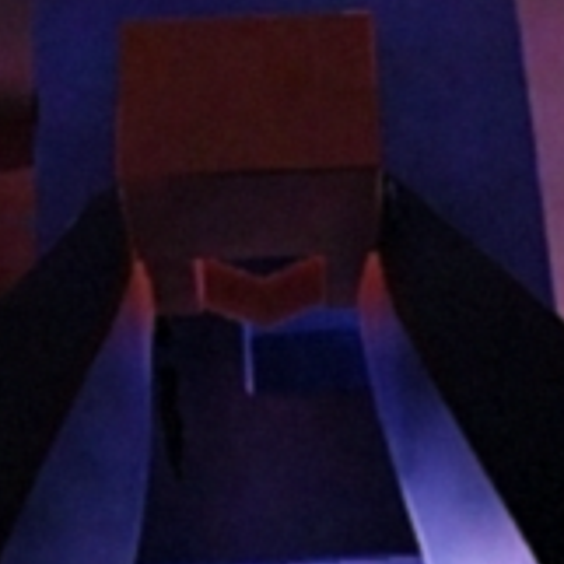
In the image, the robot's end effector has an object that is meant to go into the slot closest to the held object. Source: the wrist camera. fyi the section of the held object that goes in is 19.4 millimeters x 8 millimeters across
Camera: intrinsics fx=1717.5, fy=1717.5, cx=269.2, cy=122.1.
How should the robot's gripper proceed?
Swing the object's rear end 9° down in the image, pivoting on its leading end. Turn it 2° counterclockwise, as seen from its rear end. Shift the object 8.9 mm right. Then slide it straight in.
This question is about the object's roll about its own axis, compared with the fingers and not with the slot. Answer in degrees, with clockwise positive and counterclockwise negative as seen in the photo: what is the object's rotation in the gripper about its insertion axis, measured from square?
+2°
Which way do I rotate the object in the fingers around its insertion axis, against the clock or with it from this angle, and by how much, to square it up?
Against the clock, 2°
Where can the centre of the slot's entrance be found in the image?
(357, 332)
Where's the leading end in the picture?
(265, 312)
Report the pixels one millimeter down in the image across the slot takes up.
9.7
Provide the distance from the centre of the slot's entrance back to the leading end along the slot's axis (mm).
10.3
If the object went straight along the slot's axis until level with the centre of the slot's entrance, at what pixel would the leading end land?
(268, 341)
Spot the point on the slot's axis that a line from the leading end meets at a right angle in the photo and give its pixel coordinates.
(359, 303)
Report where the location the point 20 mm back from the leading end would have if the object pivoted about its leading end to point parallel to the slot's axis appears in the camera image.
(258, 247)
